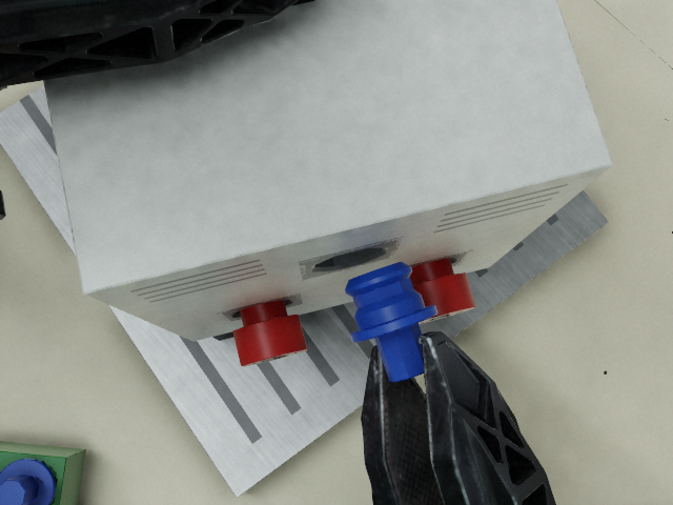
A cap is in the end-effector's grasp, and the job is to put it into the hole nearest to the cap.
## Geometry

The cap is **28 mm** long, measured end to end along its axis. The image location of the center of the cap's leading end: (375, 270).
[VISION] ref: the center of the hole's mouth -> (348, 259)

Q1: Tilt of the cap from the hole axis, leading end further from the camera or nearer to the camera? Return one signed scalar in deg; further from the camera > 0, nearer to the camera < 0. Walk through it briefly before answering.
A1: If it were straight, the cap would be seen about 81° from end-on
It's seen about 88° from end-on
Its tail end leans 88 - 81 = 7° further from the camera, so its leading end points nearer to the camera
Answer: -7
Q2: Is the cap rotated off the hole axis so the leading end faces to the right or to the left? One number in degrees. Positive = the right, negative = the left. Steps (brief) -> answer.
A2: Leading end at (375, 270)
20 mm back along its center line: (401, 345)
If it were straight, that would be at (395, 347)
The difference has a component of 6.2 px to the right
At about 3.96 px/mm, that's 6.2 / 3.96 = 1.6 mm
Its tail end leans asin(1.6 / 20) = 5° that way, so its leading end points to the left
Answer: -5
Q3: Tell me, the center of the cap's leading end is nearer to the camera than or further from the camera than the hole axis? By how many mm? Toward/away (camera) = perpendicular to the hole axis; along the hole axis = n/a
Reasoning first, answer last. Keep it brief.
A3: Leading end at (375, 270), hole at (348, 259)
Gap along the axis ≈ 6.1 mm
Pushed straight in, it lands at (369, 248)
Its miss has a component of 5.3 px nearer to the camera
Scale that way ≈ 0.69 px/mm
Offset = 5.3 / 0.69 = 7.7 mm
Answer: 7.7 mm nearer
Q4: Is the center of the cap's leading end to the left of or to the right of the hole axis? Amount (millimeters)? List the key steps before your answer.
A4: Leading end at (375, 270), hole at (348, 259)
Gap along the axis ≈ 6.1 mm
Pushed straight in, it lands at (369, 248)
Its miss has a component of 22.3 px to the right
Scale that way ≈ 3.8 px/mm
Offset = 22.3 / 3.8 = 5.9 mm
Answer: 5.9 mm right
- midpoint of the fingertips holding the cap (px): (403, 335)
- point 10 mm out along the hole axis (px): (358, 294)
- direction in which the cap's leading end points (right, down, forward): [-0.33, -0.94, 0.07]
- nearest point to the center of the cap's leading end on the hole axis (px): (354, 280)
